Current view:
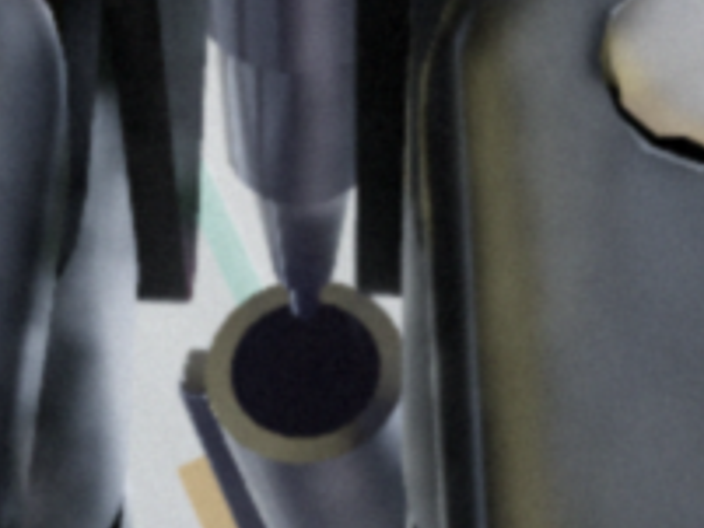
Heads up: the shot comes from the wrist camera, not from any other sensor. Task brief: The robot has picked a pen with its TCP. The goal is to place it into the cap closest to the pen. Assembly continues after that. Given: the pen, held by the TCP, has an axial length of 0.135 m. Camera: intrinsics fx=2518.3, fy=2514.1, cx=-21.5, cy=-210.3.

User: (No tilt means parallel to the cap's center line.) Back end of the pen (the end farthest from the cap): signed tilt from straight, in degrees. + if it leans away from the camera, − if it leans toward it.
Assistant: 3°
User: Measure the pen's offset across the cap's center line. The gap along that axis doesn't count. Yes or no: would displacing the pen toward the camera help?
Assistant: Yes
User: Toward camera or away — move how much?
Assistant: 1.4 mm toward the camera.
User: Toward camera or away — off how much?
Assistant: 1.4 mm away from the camera.
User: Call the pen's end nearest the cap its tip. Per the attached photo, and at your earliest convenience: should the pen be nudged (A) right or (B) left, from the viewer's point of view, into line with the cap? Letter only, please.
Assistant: B
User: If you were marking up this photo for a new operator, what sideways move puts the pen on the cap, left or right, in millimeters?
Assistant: Left, 0.9 mm
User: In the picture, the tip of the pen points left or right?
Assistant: left
